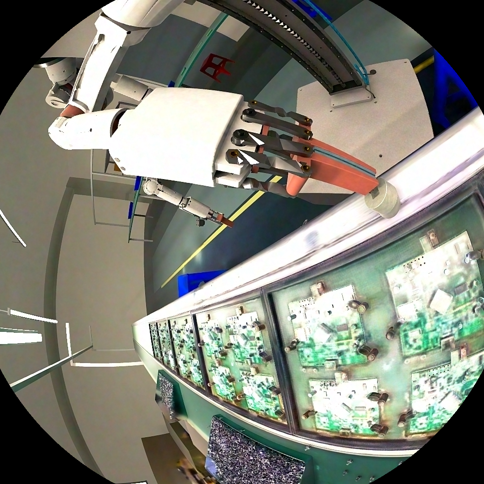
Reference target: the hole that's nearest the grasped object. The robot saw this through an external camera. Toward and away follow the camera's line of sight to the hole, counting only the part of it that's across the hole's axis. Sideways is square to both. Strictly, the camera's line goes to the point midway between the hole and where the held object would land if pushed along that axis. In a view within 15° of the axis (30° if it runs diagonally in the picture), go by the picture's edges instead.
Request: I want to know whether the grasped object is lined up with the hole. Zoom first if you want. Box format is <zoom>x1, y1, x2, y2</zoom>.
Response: <zoom>330, 140, 430, 240</zoom>
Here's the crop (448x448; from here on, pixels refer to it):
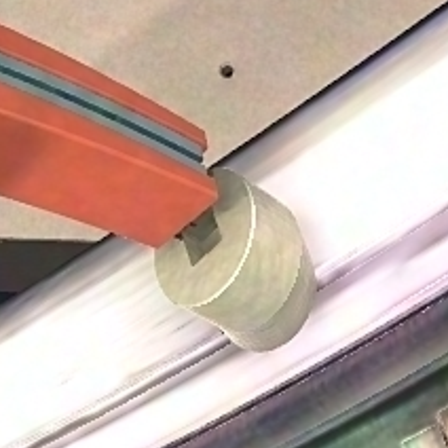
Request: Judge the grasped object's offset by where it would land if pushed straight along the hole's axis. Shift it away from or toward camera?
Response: Toward
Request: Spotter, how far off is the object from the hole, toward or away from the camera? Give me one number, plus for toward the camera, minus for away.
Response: -5 mm
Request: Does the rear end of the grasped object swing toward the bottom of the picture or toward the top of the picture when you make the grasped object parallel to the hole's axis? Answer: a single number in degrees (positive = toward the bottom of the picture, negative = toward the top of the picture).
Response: -1.4
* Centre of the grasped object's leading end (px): [185, 222]
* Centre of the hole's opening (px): [201, 235]
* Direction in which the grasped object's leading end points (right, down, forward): [0.97, 0.25, 0.06]
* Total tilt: 2.0°
